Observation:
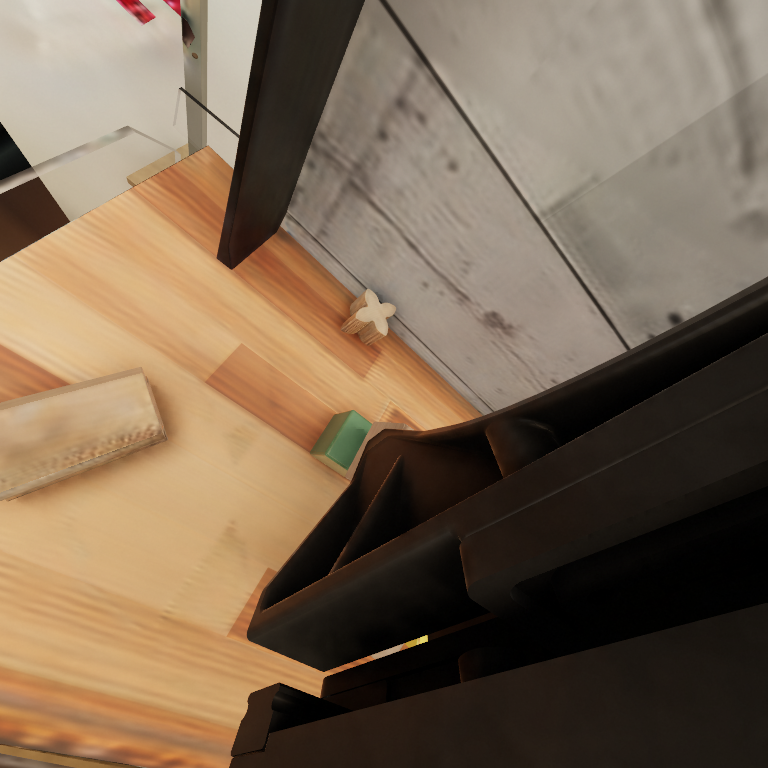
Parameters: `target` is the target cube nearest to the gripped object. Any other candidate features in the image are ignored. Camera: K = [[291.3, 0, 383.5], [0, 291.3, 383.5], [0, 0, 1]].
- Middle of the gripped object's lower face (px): [383, 462]
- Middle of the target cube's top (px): [359, 444]
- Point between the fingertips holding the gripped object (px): [401, 454]
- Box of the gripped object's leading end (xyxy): [344, 420, 417, 502]
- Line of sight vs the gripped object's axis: 29 degrees
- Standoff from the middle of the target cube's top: 21.1 mm
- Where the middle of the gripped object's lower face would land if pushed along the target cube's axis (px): [363, 460]
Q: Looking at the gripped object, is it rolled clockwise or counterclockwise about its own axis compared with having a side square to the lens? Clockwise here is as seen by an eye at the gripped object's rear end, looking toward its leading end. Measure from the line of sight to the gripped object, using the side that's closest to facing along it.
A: Clockwise
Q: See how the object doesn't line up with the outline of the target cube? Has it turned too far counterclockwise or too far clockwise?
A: counterclockwise
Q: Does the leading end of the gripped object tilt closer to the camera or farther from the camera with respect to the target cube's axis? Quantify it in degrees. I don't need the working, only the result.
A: 3 degrees farther
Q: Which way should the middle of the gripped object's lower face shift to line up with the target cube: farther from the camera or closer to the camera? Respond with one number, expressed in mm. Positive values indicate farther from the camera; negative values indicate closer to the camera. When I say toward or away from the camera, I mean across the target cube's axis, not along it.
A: -3.3
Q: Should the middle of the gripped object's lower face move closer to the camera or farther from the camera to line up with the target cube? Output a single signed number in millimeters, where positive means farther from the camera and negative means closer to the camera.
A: -3.3
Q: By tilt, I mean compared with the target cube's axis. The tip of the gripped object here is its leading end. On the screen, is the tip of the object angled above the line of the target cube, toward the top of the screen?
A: Yes
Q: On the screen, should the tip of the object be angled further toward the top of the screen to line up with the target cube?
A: No
